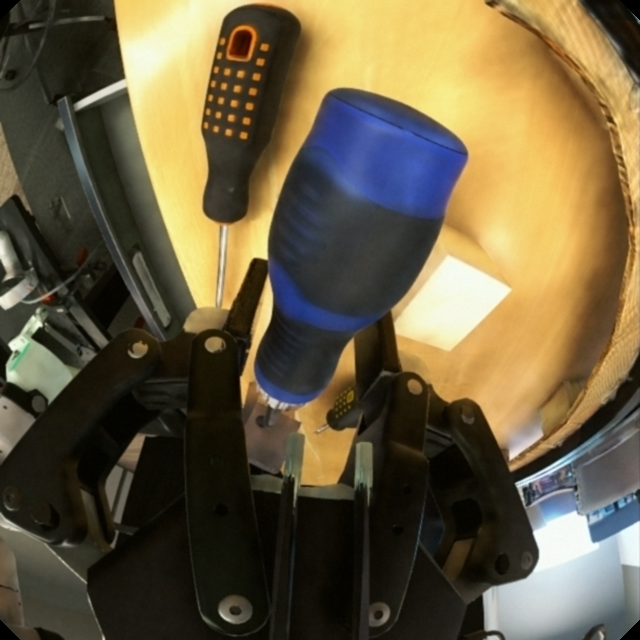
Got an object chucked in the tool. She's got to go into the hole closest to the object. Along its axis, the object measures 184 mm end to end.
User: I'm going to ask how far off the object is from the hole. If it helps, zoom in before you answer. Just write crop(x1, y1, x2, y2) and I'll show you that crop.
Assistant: crop(220, 370, 320, 470)
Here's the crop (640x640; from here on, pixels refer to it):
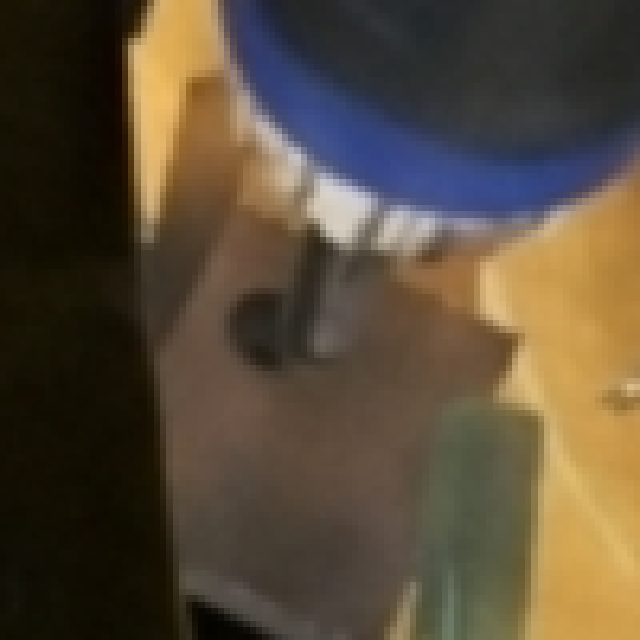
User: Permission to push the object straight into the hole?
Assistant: Not yet. Swing the object's rear end 3° left and 7° down in the image, pivoting on its leading end. Move the object 4.1 mm left and 3.4 mm up in the image. Then slide it straight in.
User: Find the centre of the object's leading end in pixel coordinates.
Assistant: (317, 331)
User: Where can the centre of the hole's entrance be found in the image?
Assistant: (268, 330)
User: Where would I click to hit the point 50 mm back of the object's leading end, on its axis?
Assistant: (402, 138)
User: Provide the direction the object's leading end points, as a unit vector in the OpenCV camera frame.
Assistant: [-0.28, 0.60, 0.75]
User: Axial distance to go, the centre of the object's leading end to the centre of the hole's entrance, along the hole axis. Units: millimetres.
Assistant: Unclear from nearly end-on: about 13 to 36 mm. A side view would settle it.
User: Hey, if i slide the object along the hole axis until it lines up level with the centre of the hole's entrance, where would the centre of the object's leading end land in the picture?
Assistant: (303, 363)
